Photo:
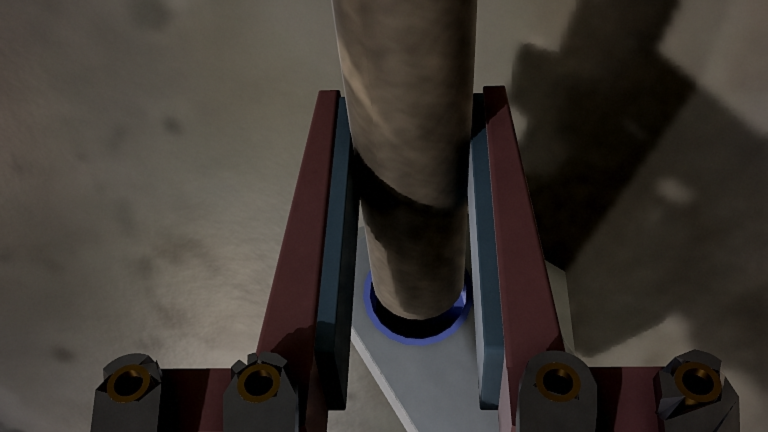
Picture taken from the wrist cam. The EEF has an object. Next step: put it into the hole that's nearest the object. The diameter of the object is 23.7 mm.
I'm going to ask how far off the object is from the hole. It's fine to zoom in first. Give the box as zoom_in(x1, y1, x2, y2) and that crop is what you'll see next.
zoom_in(250, 80, 580, 410)
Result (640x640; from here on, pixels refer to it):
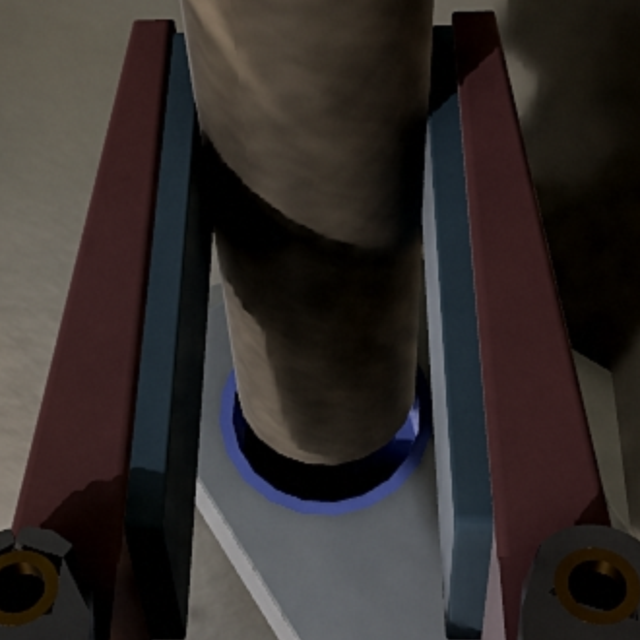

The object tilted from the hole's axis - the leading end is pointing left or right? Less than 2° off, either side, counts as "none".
none

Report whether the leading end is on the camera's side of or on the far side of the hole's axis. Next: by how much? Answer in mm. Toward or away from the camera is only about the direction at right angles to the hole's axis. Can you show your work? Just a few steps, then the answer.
Leading end at (326, 389), hole at (325, 411)
Gap along the axis ≈ 3.8 mm
Pushed straight in, it lands at (327, 399)
Its miss has a component of 11.8 px away from the camera
Scale that way ≈ 6.84 px/mm
Offset = 11.8 / 6.84 = 1.7 mm
Answer: 1.7 mm to the far side

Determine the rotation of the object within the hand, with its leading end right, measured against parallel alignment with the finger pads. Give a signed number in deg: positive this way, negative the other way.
0

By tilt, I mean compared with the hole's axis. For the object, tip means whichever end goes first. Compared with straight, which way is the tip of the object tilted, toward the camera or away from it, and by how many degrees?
Toward the camera, 6°
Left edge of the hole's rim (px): (232, 421)
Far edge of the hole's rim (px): (316, 325)
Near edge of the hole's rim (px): (334, 502)
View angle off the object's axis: 27°
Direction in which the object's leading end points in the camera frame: [0.06, 0.52, 0.85]
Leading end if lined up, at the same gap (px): (324, 401)
